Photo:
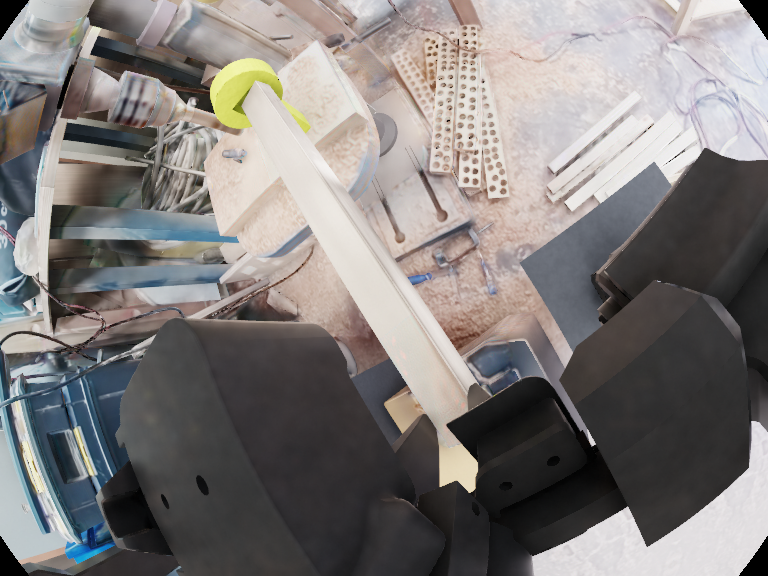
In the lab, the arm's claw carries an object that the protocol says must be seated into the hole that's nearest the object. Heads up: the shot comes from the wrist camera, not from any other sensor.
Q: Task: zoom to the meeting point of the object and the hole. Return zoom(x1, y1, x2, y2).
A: zoom(190, 60, 330, 200)
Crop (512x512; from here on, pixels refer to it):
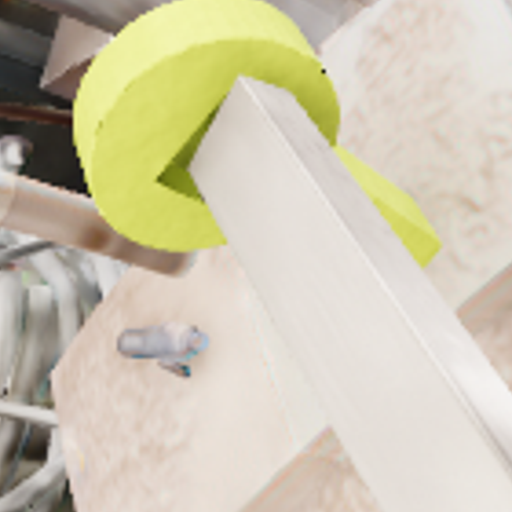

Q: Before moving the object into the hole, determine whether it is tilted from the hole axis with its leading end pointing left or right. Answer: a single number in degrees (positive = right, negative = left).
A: -3

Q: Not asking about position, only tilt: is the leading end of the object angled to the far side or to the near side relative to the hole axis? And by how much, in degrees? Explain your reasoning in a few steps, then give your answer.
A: If it were straight, the object would be seen about 36° from end-on
It's seen about 33° from end-on
Its rear end leans 36 - 33 = 3° to the near side, so its leading end points to the far side
So: 3° to the far side

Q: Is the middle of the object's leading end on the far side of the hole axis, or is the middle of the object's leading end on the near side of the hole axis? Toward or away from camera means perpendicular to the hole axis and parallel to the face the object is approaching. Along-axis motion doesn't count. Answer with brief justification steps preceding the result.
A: Leading end at (237, 129), hole at (216, 149)
Gap along the axis ≈ 4.7 mm
Pushed straight in, it lands at (232, 120)
Its miss has a component of 18.3 px to the near side
Scale that way ≈ 3.01 px/mm
Offset = 18.3 / 3.01 = 6.1 mm
So: near side

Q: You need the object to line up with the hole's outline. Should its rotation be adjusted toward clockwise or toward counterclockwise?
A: It should be adjusted toward clockwise.

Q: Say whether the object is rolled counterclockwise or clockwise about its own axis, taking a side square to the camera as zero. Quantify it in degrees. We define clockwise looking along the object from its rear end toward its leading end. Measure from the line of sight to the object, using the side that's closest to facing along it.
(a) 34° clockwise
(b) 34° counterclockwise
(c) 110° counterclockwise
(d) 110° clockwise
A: b
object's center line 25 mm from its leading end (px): (266, 175)
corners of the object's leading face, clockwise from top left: (238, 74), (289, 90), (237, 181), (186, 169)
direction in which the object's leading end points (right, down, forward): [-0.53, -0.81, 0.26]
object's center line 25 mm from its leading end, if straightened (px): (263, 182)
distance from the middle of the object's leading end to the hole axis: 9.1 mm
